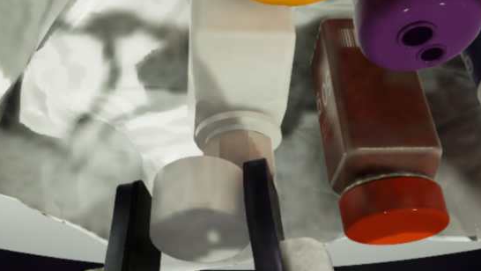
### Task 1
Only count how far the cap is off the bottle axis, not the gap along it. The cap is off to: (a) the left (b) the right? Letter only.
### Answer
a
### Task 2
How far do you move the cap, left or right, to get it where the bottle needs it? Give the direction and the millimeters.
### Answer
12.6 mm right
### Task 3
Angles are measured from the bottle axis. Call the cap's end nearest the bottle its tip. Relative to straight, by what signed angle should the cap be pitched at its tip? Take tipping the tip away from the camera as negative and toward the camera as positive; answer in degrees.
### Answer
+12°
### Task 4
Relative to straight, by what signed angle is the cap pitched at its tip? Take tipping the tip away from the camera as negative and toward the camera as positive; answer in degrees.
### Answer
-12°
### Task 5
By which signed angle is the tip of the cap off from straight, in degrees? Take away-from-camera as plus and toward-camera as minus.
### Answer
+12°
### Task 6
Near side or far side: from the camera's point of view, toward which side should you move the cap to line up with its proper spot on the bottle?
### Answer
Far side
